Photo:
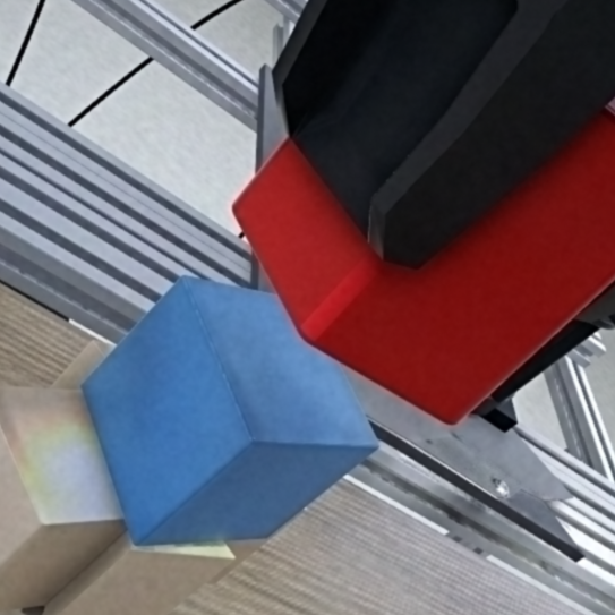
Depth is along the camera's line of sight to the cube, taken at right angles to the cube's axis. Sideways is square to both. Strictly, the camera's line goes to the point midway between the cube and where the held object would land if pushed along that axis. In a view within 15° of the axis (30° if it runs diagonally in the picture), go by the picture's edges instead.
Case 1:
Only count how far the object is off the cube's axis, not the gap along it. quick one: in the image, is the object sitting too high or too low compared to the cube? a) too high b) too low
b
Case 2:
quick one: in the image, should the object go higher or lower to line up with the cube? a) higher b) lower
a
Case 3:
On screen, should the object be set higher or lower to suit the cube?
higher
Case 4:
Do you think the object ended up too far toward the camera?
Yes
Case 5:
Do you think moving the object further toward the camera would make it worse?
Yes
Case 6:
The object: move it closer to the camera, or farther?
Farther
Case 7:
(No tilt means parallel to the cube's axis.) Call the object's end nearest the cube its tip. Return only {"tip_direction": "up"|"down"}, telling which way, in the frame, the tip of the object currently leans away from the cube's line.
{"tip_direction": "down"}
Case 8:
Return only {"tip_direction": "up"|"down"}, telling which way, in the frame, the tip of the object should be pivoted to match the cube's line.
{"tip_direction": "up"}
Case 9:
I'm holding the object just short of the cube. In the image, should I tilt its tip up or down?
Up
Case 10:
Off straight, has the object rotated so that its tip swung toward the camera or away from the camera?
Toward the camera
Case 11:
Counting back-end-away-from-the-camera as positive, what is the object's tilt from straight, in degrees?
2.0 degrees
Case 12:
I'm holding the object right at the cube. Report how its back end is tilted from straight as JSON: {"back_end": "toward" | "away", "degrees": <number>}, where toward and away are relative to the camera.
{"back_end": "away", "degrees": 2.0}
